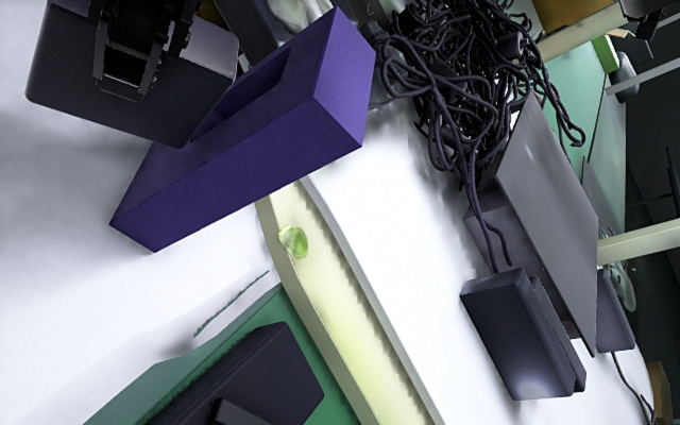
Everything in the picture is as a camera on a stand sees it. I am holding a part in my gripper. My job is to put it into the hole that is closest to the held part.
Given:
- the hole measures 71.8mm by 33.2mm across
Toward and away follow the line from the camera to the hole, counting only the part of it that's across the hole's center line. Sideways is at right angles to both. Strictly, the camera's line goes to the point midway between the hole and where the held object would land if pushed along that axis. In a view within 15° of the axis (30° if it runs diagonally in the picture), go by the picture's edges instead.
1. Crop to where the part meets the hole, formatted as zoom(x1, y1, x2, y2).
zoom(0, 0, 410, 410)
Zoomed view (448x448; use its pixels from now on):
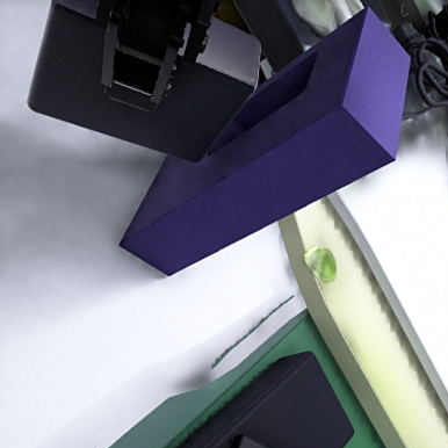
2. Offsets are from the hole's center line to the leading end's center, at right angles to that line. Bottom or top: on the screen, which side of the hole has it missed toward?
bottom
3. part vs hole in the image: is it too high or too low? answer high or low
low
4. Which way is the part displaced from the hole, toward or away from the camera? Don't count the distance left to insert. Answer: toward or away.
toward
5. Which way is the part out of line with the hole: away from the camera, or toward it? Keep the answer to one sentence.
It is out of line toward the camera.
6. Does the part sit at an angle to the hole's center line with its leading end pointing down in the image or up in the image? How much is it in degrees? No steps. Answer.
20° up
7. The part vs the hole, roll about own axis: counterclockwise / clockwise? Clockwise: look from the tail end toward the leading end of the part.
Clockwise
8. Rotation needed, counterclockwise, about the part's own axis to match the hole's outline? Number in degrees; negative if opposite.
3
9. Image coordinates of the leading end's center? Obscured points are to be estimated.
(229, 107)
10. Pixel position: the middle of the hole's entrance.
(260, 105)
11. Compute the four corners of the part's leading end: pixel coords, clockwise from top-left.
(263, 40), (259, 88), (199, 165), (206, 121)
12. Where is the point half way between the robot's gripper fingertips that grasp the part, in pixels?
(143, 70)
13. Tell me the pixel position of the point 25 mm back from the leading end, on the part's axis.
(173, 85)
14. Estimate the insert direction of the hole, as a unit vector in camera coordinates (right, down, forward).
[0.63, 0.55, 0.54]
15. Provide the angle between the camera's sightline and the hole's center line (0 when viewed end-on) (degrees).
74
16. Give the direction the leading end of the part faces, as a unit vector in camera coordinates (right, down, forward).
[0.81, 0.25, 0.53]
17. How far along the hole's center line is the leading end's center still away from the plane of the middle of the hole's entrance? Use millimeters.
13.5 mm
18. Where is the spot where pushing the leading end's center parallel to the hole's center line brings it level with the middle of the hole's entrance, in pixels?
(252, 127)
